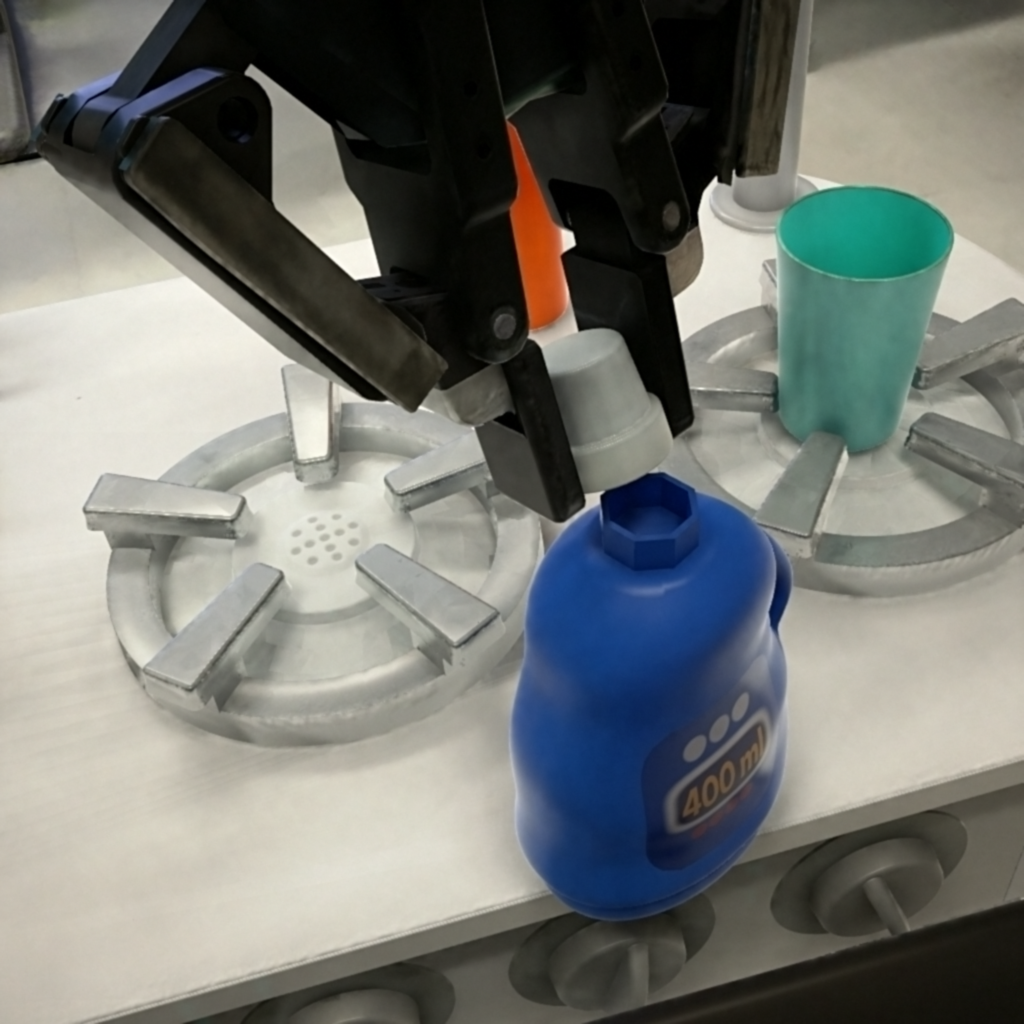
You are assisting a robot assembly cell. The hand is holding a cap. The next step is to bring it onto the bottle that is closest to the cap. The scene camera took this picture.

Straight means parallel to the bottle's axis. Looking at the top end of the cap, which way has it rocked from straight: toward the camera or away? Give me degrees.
Away from the camera, 16.9°
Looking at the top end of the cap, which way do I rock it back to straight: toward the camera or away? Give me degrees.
Toward the camera, 16.9°
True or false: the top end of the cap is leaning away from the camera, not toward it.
True
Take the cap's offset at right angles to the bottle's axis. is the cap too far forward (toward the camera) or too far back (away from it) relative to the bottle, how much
too far back, 4.4 mm
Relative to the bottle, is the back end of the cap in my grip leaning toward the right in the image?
No
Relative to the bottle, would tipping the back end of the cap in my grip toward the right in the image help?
Yes
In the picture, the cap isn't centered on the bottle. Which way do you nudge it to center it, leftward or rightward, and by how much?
Rightward, 7.3 mm
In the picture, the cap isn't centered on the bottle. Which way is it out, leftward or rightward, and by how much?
Leftward, 7.3 mm
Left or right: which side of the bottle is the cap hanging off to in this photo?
left
